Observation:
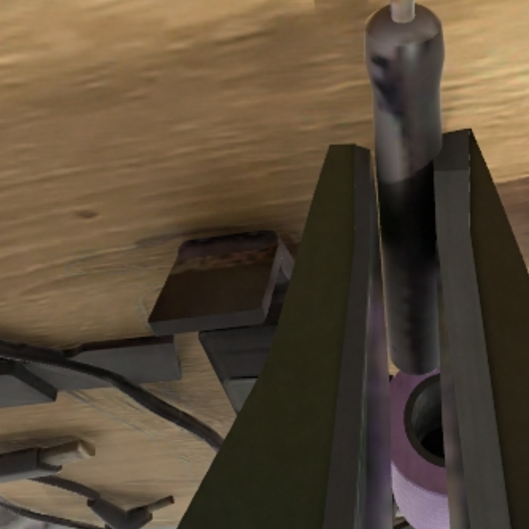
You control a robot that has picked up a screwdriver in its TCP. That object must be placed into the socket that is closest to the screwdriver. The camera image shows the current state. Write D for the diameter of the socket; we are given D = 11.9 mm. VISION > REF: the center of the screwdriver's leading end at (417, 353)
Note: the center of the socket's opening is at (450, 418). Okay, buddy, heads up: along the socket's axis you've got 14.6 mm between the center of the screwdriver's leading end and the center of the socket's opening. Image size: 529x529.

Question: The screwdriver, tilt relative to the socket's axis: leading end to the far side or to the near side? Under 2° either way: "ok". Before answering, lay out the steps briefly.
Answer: If it were straight, the screwdriver would be seen about 20° from end-on
It's seen about 33° from end-on
Its tail end leans 33 - 20 = 13° to the far side, so its leading end points to the near side
So: near side
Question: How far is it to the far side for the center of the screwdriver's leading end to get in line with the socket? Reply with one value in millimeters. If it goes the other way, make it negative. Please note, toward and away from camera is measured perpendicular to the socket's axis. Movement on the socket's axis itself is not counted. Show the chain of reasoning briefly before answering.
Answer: Leading end at (417, 353), socket at (450, 418)
Gap along the axis ≈ 14.6 mm
Pushed straight in, it lands at (419, 386)
Its miss has a component of 32.1 px to the far side
Scale that way ≈ 6.45 px/mm
Offset = 32.1 / 6.45 = 5.0 mm
So: -5.0
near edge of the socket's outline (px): (451, 459)
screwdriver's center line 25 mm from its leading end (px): (412, 240)
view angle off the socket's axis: 16°
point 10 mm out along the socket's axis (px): (451, 398)
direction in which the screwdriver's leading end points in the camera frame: [0.06, 0.75, 0.66]
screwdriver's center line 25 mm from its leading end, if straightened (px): (411, 277)
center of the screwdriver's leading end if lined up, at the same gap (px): (451, 388)
